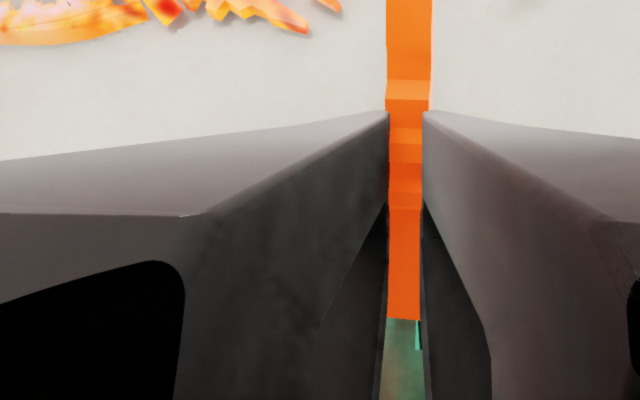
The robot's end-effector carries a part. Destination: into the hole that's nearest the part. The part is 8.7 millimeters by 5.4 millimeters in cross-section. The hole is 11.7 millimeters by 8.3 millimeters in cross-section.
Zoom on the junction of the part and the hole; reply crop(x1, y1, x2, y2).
crop(280, 90, 590, 400)
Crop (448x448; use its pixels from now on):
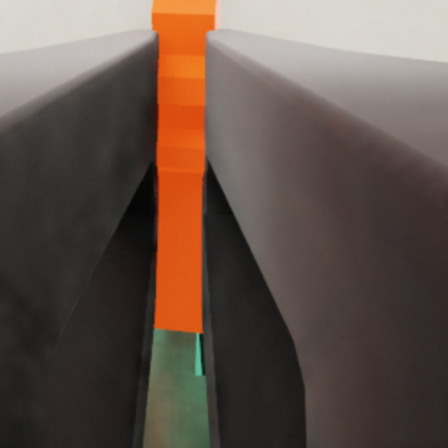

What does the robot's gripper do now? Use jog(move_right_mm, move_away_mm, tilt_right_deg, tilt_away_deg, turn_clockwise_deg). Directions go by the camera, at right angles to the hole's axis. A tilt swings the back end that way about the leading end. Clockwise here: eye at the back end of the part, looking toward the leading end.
jog(5.6, 0.0, -4, 1, -6)

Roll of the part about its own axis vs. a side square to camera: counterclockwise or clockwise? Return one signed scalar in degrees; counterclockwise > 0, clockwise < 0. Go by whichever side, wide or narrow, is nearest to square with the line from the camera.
-7

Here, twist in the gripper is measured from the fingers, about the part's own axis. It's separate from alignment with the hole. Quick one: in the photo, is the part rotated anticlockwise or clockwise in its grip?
It's rotated clockwise in its grip.

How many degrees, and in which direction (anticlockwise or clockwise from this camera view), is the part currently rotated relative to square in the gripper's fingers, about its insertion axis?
7°, clockwise

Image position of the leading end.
(181, 325)

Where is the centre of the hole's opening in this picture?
(238, 339)

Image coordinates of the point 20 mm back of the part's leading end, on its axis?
(183, 145)

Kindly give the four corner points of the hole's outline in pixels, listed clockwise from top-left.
(197, 308), (277, 306), (283, 374), (195, 375)

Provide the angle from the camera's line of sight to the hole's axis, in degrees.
55

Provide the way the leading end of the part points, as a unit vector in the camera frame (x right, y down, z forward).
[0.04, 0.90, 0.43]

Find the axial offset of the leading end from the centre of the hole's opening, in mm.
2

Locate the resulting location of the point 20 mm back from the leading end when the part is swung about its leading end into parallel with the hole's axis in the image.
(167, 144)

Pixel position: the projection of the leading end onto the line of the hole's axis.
(237, 323)

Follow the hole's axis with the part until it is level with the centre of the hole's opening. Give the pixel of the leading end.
(182, 341)
